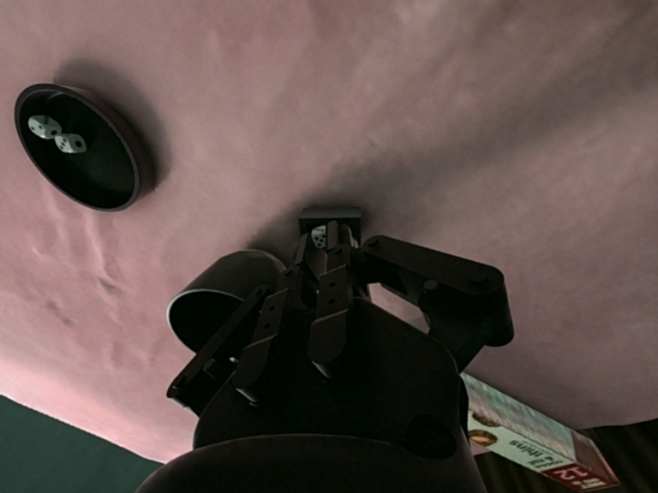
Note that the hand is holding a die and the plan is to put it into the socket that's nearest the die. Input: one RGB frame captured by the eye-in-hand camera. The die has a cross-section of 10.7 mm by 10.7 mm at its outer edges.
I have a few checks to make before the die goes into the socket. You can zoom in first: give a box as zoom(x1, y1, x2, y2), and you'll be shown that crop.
zoom(260, 180, 360, 280)
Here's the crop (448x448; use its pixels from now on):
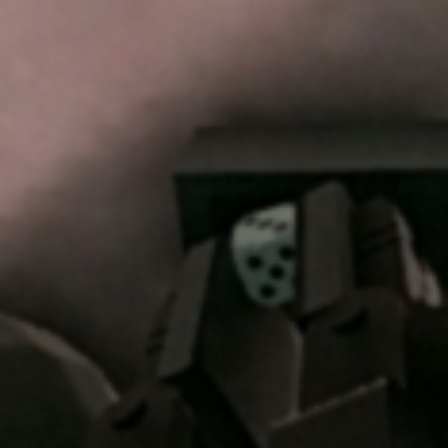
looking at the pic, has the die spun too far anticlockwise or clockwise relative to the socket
anticlockwise
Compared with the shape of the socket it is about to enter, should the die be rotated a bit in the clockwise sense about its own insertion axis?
Yes
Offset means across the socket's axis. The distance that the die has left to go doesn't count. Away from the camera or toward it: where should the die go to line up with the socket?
Away from it
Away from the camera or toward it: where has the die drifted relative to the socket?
Toward it
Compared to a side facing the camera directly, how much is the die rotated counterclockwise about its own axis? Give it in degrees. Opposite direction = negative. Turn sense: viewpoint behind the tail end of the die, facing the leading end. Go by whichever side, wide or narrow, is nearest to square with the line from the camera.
23
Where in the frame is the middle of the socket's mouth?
[257, 233]
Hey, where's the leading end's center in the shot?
[279, 237]
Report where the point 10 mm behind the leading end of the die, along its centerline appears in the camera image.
[277, 270]
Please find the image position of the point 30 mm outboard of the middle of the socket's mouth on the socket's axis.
[220, 335]
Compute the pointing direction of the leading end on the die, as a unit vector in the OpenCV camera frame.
[0.01, -0.52, 0.85]
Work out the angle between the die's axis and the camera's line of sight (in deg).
28°
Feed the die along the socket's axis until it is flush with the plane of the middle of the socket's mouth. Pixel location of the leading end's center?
[282, 225]
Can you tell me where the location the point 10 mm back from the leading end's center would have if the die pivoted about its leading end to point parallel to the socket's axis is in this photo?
[269, 268]
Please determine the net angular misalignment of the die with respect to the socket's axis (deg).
7°
